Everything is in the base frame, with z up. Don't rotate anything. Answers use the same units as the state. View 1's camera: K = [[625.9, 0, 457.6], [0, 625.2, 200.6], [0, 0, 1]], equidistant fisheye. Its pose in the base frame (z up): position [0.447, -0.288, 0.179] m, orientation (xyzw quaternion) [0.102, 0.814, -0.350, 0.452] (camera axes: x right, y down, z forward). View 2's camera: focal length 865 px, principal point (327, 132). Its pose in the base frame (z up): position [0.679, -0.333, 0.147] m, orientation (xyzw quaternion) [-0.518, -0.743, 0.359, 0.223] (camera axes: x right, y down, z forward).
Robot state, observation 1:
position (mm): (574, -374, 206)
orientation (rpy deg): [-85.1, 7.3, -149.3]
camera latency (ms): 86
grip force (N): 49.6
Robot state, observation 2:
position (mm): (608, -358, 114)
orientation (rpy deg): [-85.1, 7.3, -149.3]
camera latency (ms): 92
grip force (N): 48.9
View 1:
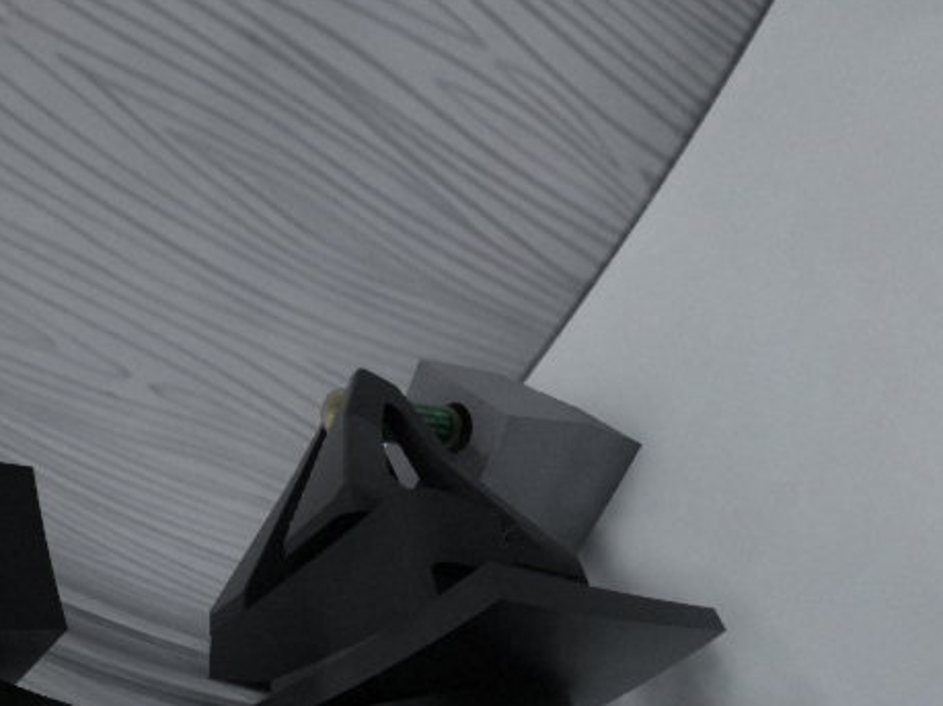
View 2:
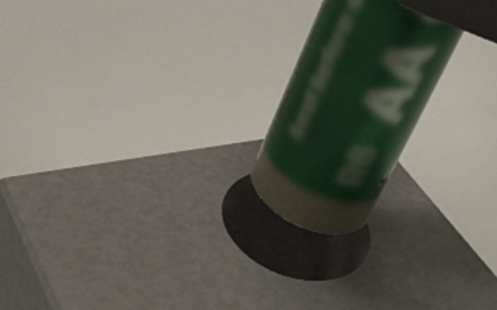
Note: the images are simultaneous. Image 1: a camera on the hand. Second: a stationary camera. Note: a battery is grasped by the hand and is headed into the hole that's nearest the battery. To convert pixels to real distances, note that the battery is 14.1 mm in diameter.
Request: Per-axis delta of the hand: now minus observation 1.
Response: (34, 16, -92)
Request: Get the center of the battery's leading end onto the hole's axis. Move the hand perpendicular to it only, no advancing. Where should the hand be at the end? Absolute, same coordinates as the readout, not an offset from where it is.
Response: (608, -358, 114)
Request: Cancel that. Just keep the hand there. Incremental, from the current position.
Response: (0, 0, 0)
